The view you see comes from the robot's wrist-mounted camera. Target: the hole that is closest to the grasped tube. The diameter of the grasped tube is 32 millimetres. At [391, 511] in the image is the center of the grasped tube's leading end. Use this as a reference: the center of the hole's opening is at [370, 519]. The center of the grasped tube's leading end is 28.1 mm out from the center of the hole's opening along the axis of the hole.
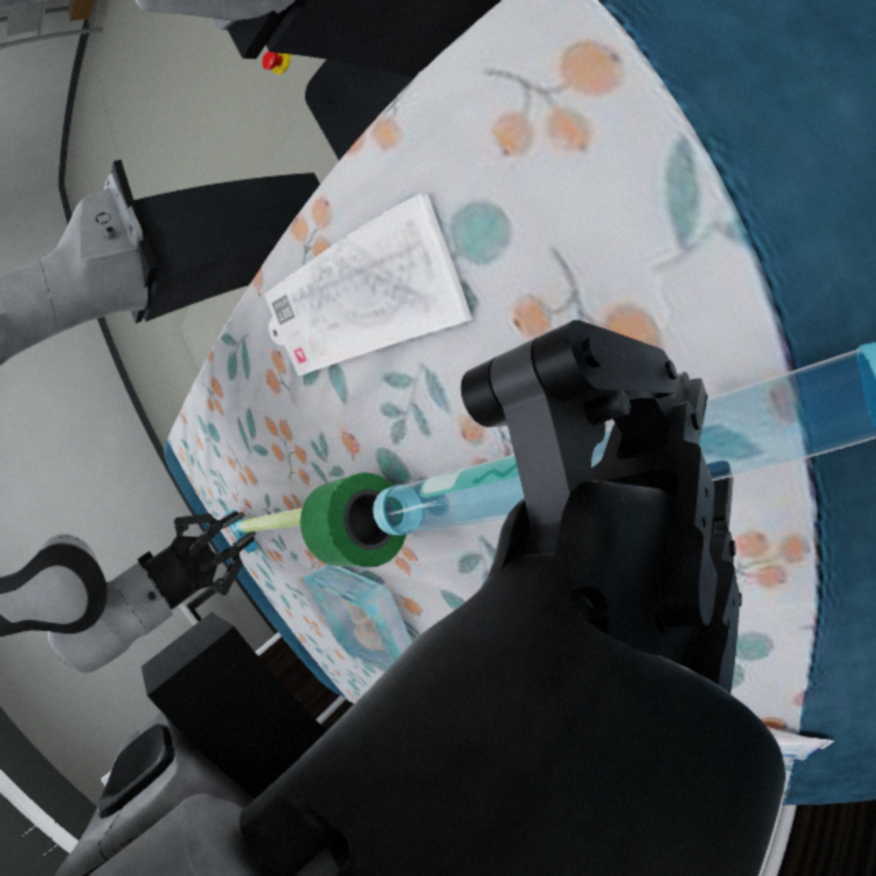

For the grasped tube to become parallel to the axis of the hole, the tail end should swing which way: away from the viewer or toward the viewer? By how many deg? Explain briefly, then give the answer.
If it were straight, the grasped tube would be seen about 36° from end-on
It's seen about 36° from end-on
Its tail end leans 36 - 36 = 0°
Answer: 0 deg

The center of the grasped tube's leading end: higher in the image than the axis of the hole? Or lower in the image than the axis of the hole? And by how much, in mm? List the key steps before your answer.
Leading end at [391, 511], hole at [370, 519]
Gap along the axis ≈ 28.1 mm
Pushed straight in, it lands at [368, 515]
Its miss has a component of 4.2 px toward the top of the picture
Scale that way ≈ 1.41 px/mm
Offset = 4.2 / 1.41 = 3.0 mm
Answer: 3.0 mm higher
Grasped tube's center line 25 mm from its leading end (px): [415, 507]
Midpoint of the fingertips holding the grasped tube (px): [693, 441]
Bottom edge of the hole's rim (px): [374, 544]
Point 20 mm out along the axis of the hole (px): [386, 517]
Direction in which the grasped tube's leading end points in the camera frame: [-0.66, 0.24, 0.72]
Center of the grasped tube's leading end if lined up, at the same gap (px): [393, 516]
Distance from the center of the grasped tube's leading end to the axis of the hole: 3.1 mm
